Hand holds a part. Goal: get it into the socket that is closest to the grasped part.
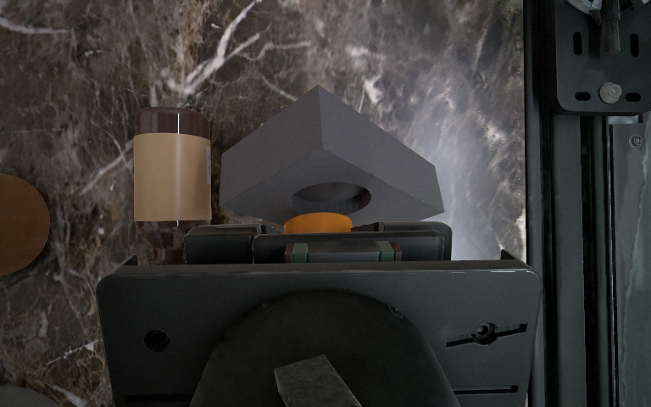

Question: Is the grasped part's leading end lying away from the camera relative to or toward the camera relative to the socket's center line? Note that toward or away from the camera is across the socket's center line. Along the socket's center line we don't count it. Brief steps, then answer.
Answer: Leading end at x=317, y=225, socket at x=330, y=201
Gap along the axis ≈ 5.0 mm
Pushed straight in, it lands at x=317, y=216
Its miss has a component of 13.6 px away from the camera
Scale that way ≈ 0.86 px/mm
Offset = 13.6 / 0.86 = 15.8 mm
Answer: Away
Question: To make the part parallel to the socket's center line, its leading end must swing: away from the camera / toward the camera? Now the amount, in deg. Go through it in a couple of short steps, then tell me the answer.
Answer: If it were straight, the part would be seen about 69° from end-on
It's seen about 69° from end-on
Its rear end leans 69 - 69 = 0°
Answer: 0 degrees
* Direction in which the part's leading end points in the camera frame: [-0.07, -0.91, 0.40]
